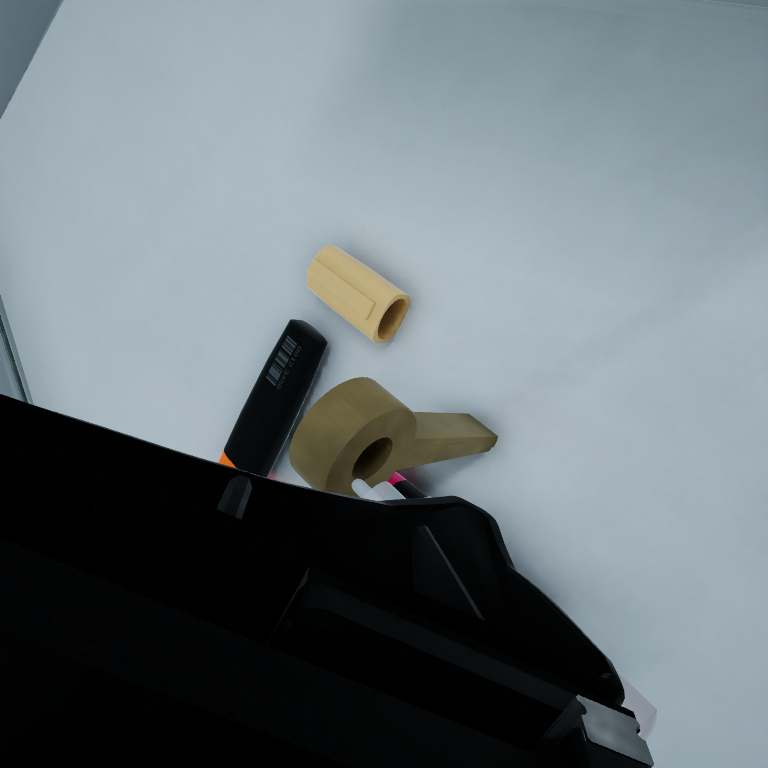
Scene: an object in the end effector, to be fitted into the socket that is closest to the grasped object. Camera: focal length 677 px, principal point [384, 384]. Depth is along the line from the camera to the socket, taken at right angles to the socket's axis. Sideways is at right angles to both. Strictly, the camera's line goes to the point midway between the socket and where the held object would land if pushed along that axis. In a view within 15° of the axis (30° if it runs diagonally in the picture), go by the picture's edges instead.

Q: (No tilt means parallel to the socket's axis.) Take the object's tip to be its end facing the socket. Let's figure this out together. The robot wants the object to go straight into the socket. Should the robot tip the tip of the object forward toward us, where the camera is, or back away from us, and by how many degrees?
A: Back away from us, 4 degrees.
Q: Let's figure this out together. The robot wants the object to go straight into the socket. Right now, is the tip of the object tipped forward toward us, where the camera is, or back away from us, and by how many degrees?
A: Forward toward us, 4 degrees.
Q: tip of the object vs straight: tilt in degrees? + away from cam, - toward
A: -4°
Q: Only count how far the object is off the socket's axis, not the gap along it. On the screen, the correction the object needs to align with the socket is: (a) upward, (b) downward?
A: (a) upward
